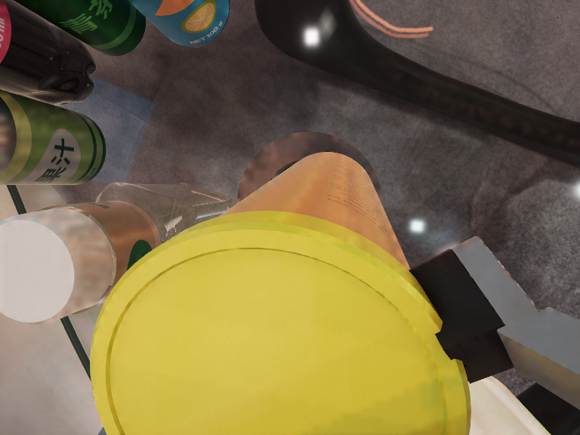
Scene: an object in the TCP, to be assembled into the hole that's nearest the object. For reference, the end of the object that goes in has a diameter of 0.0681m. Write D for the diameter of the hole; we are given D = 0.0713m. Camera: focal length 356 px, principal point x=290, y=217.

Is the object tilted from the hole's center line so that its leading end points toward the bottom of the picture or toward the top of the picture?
up
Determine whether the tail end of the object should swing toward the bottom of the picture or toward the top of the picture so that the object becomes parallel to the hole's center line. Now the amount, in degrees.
9° up
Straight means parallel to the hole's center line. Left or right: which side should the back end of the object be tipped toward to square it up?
Right
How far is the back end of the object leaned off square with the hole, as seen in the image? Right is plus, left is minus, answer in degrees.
-4°
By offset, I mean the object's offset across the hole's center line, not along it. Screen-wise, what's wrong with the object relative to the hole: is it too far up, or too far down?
It's too far up on the screen.
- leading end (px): x=326, y=199
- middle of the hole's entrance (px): x=308, y=205
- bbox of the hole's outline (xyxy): [262, 158, 354, 251]
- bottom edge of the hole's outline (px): x=308, y=251
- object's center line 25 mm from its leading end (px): x=324, y=206
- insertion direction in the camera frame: [0.09, -0.09, 0.99]
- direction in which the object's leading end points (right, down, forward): [0.16, -0.24, 0.96]
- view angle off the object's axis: 12°
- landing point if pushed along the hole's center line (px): x=326, y=198
